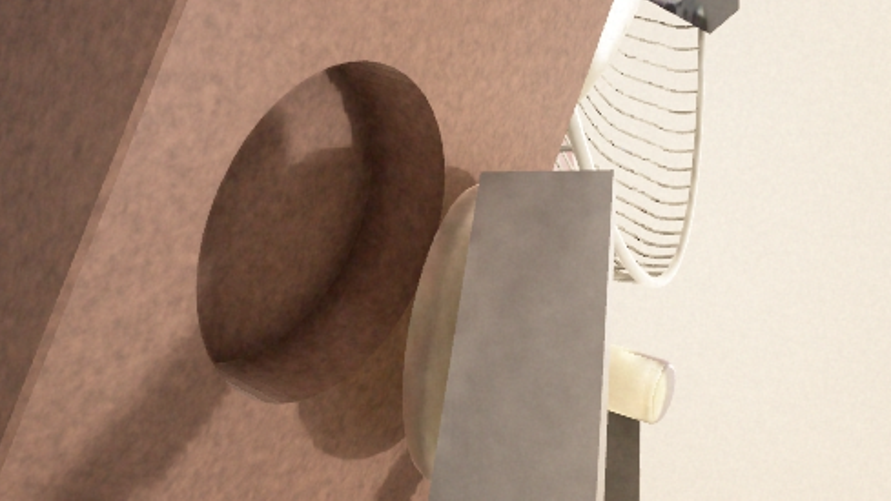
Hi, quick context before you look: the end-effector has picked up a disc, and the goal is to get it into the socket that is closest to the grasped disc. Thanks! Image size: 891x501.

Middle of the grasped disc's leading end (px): [461, 328]
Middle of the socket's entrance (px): [338, 235]
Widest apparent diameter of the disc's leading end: 308 px
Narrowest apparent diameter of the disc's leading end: 95 px
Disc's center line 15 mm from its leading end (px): [569, 348]
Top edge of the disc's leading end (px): [490, 183]
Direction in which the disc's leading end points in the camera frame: [-0.94, -0.12, 0.32]
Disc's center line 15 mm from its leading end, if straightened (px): [556, 369]
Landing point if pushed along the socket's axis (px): [419, 310]
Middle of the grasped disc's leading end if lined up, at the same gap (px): [385, 253]
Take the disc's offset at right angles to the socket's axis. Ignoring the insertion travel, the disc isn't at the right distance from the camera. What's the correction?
Bring it closer to the camera.
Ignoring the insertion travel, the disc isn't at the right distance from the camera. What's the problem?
It's too far from the camera.
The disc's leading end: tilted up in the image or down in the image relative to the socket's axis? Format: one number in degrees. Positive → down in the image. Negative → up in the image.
12
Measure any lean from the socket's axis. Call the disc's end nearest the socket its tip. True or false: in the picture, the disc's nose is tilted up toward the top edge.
False
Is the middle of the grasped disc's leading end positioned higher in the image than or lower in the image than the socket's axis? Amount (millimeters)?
4.9 mm lower
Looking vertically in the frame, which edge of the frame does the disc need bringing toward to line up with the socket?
The top edge
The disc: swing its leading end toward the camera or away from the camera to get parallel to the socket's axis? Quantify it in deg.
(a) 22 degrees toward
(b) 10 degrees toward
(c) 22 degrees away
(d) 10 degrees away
d
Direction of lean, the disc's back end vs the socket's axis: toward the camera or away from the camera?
Away
